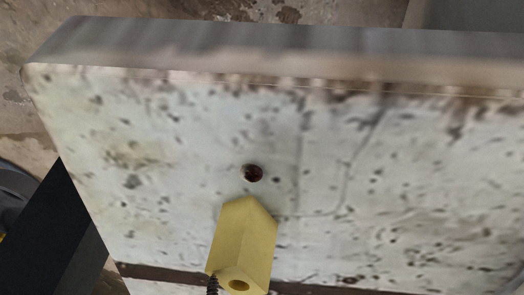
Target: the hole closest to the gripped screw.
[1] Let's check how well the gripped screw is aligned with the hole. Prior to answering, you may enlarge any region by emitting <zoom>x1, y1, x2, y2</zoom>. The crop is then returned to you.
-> <zoom>140, 165, 270, 295</zoom>
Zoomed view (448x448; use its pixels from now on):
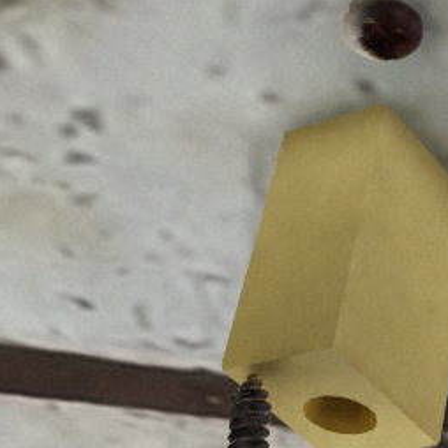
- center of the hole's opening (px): (339, 415)
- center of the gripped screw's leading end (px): (252, 376)
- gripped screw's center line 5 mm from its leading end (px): (248, 420)
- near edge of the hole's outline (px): (345, 397)
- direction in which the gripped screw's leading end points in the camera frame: [-0.01, -0.71, 0.71]
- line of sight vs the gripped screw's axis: 61.2°
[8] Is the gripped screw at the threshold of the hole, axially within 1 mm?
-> yes
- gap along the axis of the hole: 0.4 mm
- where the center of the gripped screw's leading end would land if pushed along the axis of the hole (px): (252, 373)
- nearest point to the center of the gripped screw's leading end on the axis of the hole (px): (339, 419)
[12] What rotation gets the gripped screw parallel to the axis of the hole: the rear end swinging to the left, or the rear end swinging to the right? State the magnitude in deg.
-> left, 9.3°
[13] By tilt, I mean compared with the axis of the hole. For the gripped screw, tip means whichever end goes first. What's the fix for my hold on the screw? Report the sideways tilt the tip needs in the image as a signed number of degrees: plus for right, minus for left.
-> 9.3°
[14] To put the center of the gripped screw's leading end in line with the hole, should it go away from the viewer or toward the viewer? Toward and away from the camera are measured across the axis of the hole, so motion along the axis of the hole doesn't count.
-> away
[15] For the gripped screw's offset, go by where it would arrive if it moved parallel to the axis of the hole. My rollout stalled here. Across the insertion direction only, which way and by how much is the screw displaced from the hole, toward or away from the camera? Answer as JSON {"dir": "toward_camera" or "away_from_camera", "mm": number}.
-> {"dir": "toward_camera", "mm": 4.9}
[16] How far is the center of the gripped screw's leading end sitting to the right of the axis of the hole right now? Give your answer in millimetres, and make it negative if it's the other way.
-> -10.1
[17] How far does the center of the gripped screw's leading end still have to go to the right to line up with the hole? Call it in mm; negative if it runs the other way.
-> 10.1
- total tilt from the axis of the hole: 9.4°
